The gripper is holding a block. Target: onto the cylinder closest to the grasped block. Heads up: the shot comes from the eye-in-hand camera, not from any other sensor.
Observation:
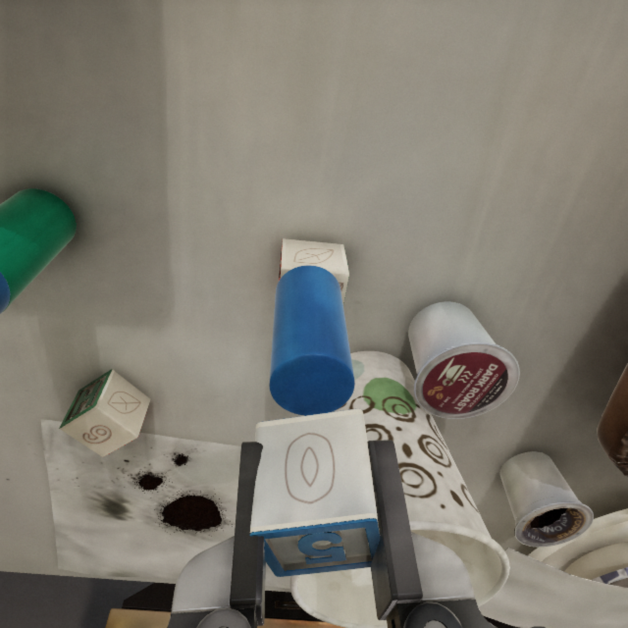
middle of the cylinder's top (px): (312, 387)
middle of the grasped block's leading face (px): (316, 443)
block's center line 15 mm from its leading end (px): (319, 494)
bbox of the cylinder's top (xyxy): [269, 354, 355, 416]
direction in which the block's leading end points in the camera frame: [-0.04, -0.69, 0.72]
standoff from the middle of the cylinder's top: 26.4 mm
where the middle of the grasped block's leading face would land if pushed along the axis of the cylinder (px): (313, 380)
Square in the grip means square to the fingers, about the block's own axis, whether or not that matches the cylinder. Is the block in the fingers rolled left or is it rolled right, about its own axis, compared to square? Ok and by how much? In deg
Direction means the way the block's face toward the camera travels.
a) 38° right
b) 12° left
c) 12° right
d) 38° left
b
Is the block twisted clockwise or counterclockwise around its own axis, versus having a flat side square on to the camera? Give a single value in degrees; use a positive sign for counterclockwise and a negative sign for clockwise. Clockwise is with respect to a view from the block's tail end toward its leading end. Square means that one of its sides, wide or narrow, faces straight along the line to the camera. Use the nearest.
8
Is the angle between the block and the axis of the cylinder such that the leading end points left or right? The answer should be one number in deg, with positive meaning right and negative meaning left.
0
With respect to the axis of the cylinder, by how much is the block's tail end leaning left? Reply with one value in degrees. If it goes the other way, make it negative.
0
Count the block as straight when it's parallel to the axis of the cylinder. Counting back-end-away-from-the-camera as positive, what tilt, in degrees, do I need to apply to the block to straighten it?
-9 degrees
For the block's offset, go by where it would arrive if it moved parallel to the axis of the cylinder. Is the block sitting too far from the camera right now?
No
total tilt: 9°
